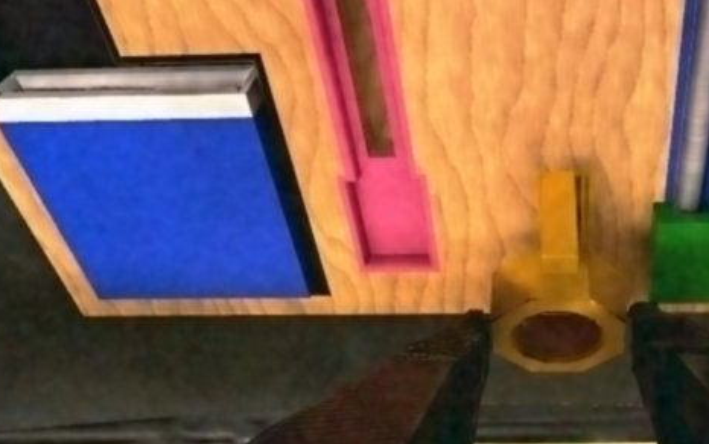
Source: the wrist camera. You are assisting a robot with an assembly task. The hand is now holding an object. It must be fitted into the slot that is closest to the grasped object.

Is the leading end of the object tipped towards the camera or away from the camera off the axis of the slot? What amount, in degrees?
8° towards
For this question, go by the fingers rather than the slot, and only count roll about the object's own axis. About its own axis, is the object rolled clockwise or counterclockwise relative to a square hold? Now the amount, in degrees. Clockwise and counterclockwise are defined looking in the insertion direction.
1° clockwise
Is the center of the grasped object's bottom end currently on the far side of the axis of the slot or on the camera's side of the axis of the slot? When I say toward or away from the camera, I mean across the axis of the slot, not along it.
camera's side
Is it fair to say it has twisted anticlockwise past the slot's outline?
No
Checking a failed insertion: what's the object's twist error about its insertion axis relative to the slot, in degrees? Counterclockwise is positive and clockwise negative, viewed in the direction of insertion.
-2°
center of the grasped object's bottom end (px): [555, 228]
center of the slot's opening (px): [566, 241]
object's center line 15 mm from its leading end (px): [556, 283]
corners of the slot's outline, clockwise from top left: [545, 178], [587, 177], [584, 296], [547, 296]
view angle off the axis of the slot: 43°
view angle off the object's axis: 50°
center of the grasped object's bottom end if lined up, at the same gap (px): [567, 273]
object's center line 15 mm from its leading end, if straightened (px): [555, 277]
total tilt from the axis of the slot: 8°
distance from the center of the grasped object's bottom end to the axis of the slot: 14.3 mm
